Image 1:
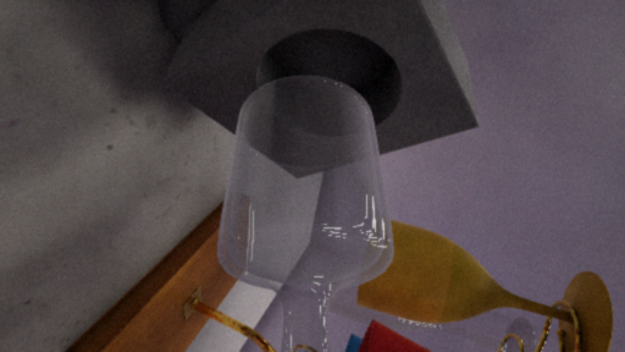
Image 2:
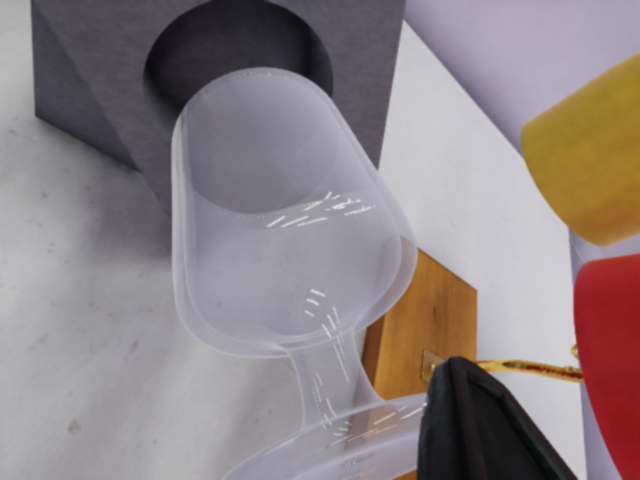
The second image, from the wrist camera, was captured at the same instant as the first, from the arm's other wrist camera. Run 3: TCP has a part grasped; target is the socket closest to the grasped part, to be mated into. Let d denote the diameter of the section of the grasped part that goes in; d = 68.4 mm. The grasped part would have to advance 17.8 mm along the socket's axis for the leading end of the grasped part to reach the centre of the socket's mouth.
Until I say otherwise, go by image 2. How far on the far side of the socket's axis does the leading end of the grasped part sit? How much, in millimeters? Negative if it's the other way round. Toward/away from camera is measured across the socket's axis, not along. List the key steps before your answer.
Image 2: leading end at [263, 154], socket at [245, 100]
Image 1: leading end at [306, 129], socket at [327, 92]
Let g be the gap along the axis, d the offset away from image 2's camera, and s the offset to the right in image 2
s ≈ 0.7 mm
In image 2 it looks 20.8 mm out along the axis: 0.57 g + 0.82 d = 20.8
In image 1 it looks -8.9 mm across the axis (right is positive): -0.73 d + 0.68 s = -8.9
Solving: g = 18.0 mm, d = 12.8 mm
=> +12.8
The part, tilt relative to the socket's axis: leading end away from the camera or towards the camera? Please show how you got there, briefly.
If it were straight, the part would be seen about 43° from end-on
It's seen about 34° from end-on
Its rear end leans 43 - 34 = 9° towards the camera, so its leading end points away from the camera
=> away
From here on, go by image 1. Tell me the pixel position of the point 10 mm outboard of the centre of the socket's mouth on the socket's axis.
[326, 107]
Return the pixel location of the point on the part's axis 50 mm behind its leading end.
[306, 216]
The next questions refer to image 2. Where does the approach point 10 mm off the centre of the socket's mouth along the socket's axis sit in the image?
[249, 116]
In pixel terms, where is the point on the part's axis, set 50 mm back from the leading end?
[290, 242]
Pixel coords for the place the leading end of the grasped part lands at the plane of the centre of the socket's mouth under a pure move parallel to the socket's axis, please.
[254, 126]
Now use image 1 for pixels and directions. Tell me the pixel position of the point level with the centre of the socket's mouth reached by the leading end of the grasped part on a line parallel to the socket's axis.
[310, 103]
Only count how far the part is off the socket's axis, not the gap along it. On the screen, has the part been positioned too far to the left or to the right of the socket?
It has been positioned too far to the left.
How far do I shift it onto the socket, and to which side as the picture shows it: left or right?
8.6 mm to the right
